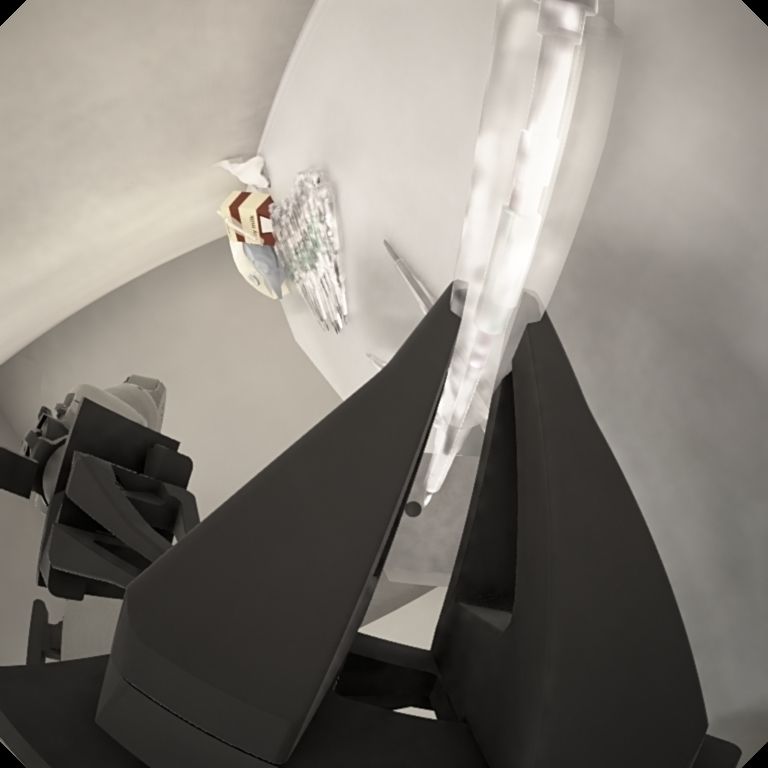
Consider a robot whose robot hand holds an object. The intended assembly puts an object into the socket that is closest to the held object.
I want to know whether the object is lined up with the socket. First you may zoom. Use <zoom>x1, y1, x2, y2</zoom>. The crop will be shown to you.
<zoom>360, 460, 460, 560</zoom>
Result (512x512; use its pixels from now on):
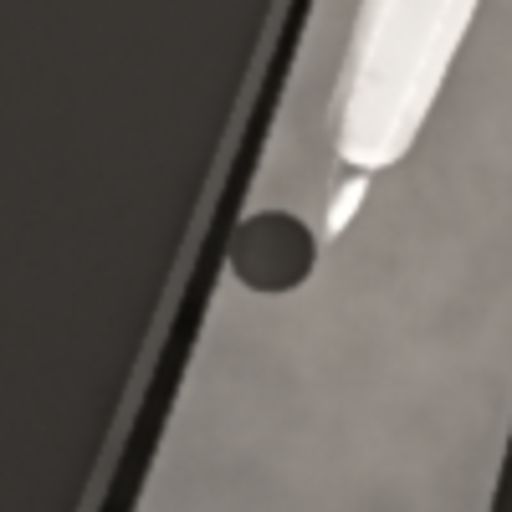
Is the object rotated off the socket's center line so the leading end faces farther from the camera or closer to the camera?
closer
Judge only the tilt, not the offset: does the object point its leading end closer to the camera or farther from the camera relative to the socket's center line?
closer
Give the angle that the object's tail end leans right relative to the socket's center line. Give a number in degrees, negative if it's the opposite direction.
5
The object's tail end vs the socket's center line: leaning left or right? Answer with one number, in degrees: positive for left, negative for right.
-5
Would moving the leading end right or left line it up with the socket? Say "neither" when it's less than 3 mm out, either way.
left
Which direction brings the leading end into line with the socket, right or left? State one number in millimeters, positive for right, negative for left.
-4.4
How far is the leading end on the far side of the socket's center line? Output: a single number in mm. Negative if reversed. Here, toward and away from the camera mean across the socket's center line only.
-1.4
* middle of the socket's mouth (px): [272, 251]
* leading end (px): [333, 217]
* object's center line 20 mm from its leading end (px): [377, 105]
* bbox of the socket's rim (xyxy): [227, 210, 316, 293]
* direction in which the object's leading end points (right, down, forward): [-0.05, 0.64, 0.76]
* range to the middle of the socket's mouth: 15.5 cm
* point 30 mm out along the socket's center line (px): [280, 124]
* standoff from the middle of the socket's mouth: 15.2 mm
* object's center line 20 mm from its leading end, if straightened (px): [348, 123]
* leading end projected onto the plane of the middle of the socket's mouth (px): [324, 273]
